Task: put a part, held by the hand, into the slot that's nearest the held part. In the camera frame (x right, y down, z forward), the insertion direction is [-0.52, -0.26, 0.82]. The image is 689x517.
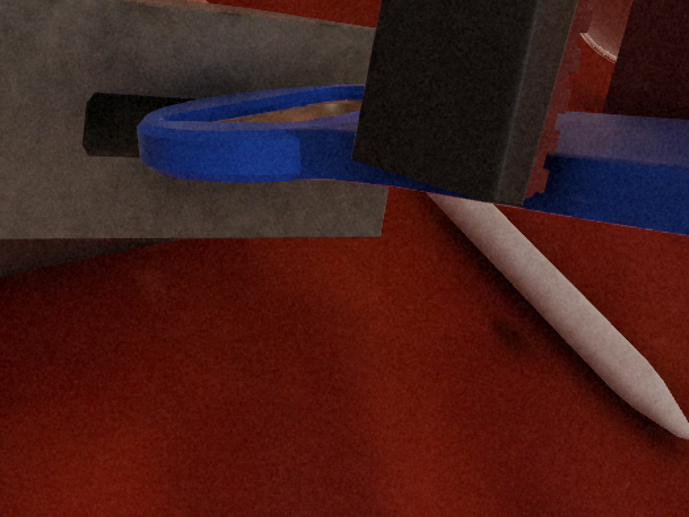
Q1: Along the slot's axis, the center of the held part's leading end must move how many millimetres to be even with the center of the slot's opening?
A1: 0.8 mm
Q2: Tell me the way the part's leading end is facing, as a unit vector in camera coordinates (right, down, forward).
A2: [-0.55, -0.16, 0.82]
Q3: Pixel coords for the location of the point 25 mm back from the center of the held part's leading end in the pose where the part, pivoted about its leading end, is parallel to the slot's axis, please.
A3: (296, 144)
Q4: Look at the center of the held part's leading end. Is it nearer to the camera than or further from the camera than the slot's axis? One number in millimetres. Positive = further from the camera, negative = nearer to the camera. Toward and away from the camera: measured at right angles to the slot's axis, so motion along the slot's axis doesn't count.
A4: -3.7
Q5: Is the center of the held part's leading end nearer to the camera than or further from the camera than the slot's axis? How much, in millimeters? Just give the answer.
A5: nearer, 3.7 mm
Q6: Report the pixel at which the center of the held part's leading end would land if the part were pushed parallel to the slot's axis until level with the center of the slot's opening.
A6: (206, 116)
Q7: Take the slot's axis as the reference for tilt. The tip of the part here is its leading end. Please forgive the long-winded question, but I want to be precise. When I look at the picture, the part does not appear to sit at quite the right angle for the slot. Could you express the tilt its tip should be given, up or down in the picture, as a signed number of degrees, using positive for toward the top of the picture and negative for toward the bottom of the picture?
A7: +6°
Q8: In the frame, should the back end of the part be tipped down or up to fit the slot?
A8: down
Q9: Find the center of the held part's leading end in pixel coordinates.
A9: (209, 117)
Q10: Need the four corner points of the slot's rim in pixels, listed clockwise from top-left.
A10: (87, 91), (345, 109), (336, 164), (81, 155)
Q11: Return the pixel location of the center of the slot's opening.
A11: (221, 131)
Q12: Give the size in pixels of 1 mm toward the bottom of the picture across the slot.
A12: 5.9
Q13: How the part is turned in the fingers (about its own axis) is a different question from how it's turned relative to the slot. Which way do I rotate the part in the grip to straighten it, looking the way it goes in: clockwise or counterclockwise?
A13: clockwise
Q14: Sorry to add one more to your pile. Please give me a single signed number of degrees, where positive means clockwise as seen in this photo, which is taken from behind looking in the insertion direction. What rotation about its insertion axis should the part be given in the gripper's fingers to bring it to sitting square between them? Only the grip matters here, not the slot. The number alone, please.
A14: 17
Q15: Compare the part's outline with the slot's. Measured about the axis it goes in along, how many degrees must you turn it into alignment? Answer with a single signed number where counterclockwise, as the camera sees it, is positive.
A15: -11 degrees
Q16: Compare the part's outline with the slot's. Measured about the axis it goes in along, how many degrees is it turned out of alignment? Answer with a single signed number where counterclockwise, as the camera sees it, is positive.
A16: +11 degrees
